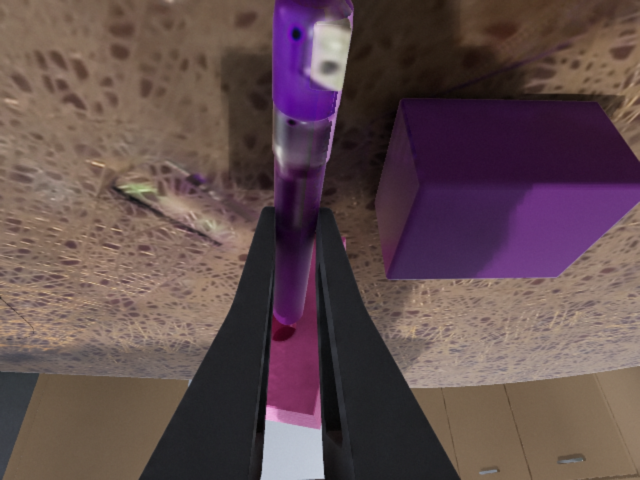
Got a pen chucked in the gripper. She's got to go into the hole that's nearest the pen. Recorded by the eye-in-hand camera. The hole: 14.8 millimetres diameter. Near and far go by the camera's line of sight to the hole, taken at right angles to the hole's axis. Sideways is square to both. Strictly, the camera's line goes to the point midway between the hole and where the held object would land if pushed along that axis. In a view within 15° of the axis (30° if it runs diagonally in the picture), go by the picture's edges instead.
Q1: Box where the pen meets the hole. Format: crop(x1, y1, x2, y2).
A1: crop(230, 230, 360, 360)
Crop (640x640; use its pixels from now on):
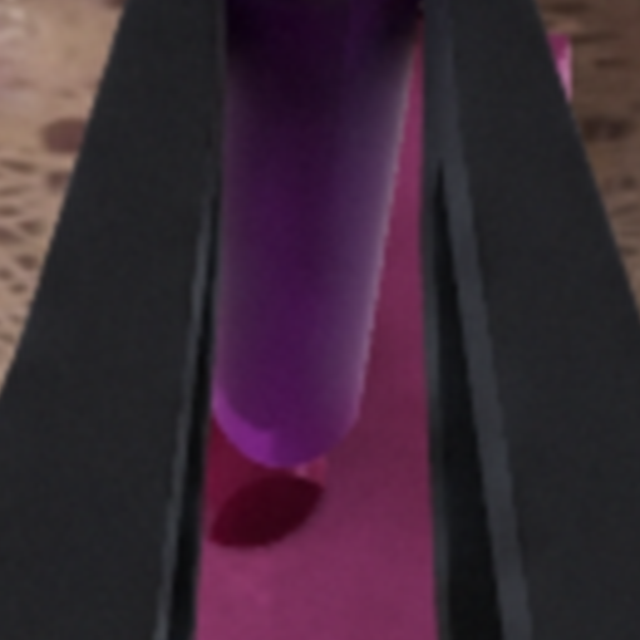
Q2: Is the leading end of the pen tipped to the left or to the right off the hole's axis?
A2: left
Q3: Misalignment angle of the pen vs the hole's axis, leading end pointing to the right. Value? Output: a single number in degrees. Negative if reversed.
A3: -9
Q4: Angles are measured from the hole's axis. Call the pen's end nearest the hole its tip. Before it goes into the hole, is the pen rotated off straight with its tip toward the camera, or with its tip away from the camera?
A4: It's rotated with its tip away from the camera.
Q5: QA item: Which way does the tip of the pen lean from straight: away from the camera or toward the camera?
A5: The tip leans 4° away from the camera.
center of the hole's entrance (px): [249, 473]
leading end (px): [284, 411]
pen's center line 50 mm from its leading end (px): [309, 120]
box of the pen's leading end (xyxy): [219, 351, 349, 473]
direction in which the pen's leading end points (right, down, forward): [-0.10, 0.56, 0.82]
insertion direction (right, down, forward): [0.08, 0.56, 0.82]
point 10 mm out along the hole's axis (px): [232, 431]
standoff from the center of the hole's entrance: 11.4 mm
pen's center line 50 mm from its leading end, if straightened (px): [183, 116]
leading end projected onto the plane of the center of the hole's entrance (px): [301, 460]
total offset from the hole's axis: 5.1 mm
